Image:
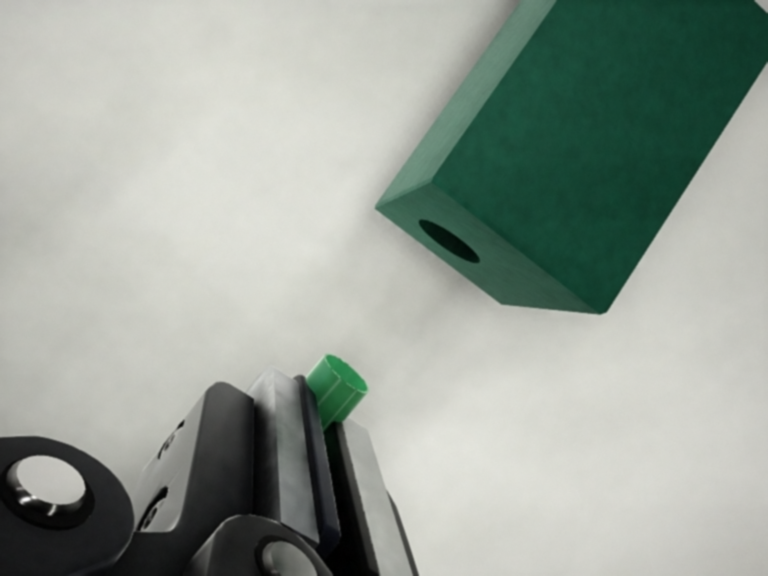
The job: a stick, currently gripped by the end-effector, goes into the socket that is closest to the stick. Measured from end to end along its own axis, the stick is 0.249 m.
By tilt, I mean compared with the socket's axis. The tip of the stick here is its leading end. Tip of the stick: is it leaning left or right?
Right.
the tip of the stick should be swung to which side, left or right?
left
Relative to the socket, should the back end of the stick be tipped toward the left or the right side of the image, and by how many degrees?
Toward the right side, 6 degrees
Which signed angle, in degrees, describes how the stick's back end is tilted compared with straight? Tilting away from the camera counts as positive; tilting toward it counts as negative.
+15°
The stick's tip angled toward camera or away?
toward
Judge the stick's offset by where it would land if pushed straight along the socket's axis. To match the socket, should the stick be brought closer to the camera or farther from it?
Closer
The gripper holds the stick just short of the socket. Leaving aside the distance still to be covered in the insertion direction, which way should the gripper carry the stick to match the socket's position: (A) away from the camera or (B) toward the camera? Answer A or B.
B
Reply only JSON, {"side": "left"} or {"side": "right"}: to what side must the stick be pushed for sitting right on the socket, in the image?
{"side": "right"}
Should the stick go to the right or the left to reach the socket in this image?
The right
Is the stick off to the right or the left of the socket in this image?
The left
